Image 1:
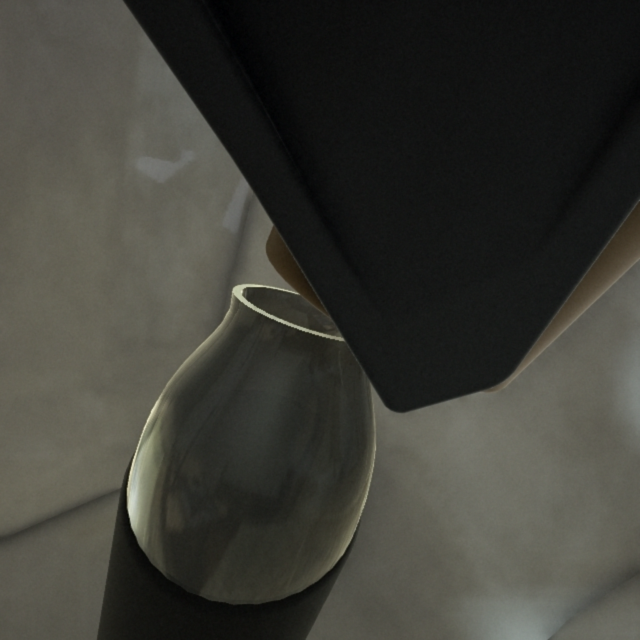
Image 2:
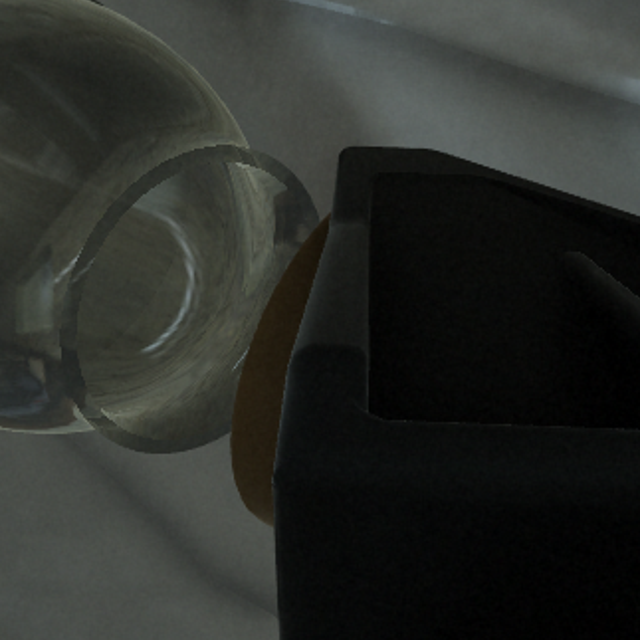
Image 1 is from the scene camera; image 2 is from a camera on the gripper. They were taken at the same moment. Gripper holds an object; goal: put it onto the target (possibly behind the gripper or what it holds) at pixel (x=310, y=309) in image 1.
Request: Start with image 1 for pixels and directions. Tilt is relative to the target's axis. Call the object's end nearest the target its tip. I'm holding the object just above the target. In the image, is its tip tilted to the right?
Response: No
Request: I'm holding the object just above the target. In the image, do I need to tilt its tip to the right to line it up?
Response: Yes
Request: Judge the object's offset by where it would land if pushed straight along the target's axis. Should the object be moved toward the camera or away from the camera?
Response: away from the camera
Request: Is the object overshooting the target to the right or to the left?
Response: right
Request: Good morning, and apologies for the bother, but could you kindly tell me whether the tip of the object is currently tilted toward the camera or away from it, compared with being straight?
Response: Away
